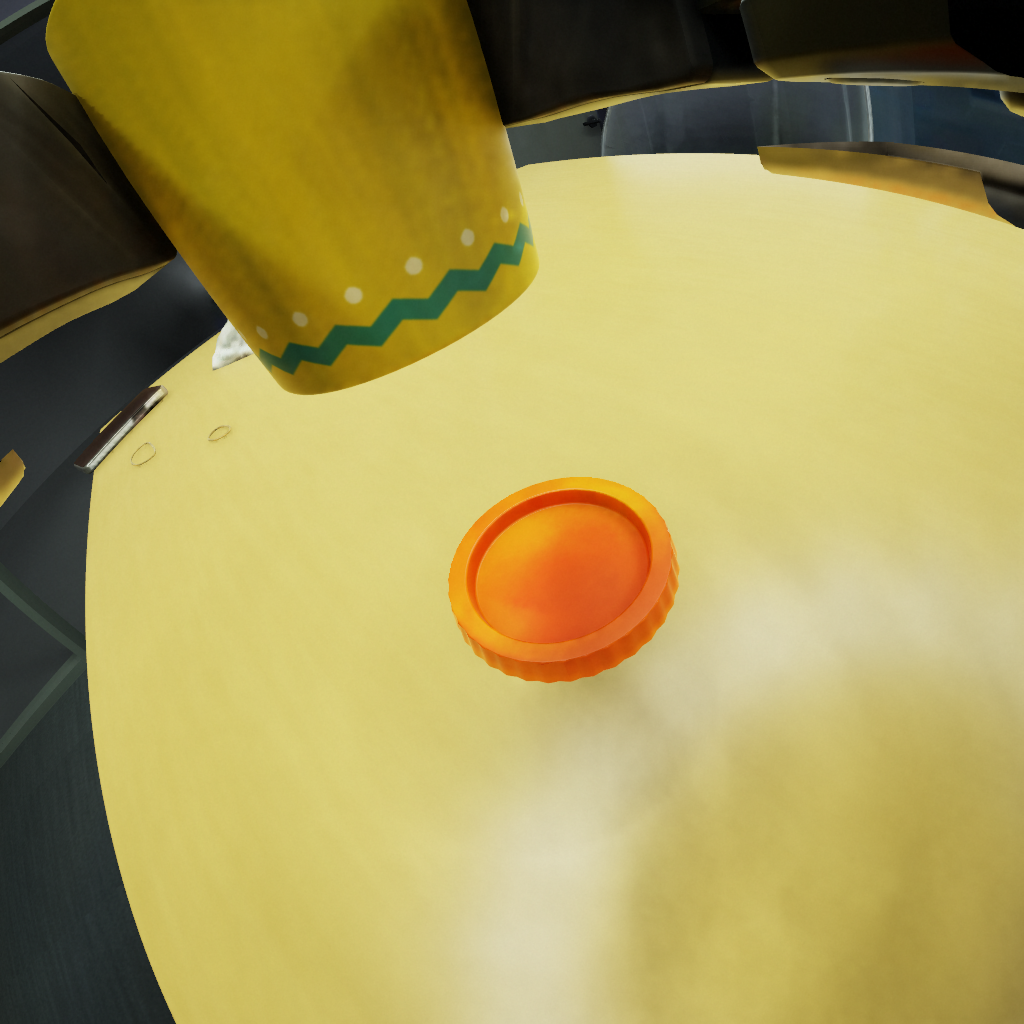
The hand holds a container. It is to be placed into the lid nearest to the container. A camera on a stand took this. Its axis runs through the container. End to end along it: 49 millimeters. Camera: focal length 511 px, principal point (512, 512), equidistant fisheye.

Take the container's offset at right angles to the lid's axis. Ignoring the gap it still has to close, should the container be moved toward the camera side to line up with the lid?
No
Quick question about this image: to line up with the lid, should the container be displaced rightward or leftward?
It should be displaced rightward.
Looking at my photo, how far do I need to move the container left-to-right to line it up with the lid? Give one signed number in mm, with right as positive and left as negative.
+6.6 mm
